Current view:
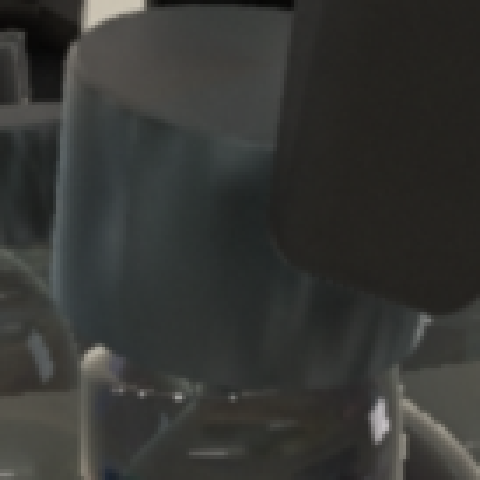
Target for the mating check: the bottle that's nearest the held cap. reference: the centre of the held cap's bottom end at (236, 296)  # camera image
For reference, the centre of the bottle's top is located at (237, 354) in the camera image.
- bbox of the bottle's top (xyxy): [78, 312, 400, 405]
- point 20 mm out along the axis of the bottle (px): (225, 77)
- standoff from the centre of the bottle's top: 0.005 m
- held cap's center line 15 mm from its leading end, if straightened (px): (227, 84)
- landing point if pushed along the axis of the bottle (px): (239, 356)
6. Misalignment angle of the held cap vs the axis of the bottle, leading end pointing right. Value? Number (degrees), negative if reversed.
-11
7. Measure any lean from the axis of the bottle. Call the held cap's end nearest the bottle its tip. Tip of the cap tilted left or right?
Left
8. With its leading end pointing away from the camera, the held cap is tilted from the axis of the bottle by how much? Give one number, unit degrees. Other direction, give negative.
+12
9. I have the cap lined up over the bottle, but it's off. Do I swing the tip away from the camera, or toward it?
Toward the camera.
